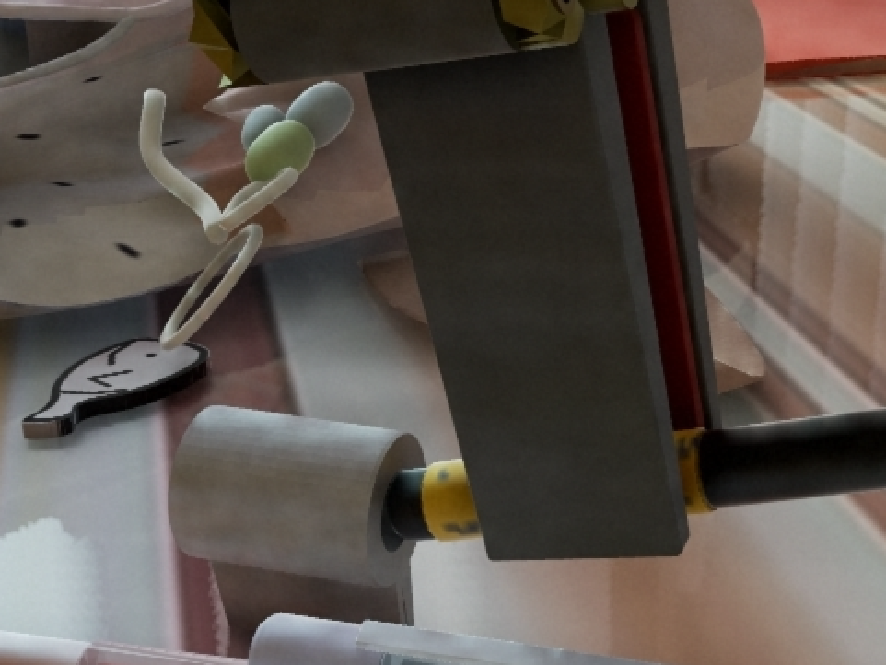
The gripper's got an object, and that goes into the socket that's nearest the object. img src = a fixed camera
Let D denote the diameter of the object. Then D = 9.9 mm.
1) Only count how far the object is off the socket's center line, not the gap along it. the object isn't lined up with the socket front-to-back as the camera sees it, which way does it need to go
back, away from the camera

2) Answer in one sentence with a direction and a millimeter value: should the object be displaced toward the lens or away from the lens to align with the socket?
It should be displaced 3 mm away from the lens.

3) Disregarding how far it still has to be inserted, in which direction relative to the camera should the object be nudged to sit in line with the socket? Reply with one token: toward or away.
away

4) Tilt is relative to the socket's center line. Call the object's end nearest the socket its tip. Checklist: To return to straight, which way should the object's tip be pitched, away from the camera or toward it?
The tip should be pitched 8.1° toward the camera.

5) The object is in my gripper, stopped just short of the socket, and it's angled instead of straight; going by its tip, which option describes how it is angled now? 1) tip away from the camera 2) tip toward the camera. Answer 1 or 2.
1

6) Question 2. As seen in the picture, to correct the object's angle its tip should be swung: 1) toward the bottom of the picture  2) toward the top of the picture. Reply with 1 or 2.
2

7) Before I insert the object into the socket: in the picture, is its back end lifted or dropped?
Lifted

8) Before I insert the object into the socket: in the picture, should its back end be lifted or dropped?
Dropped
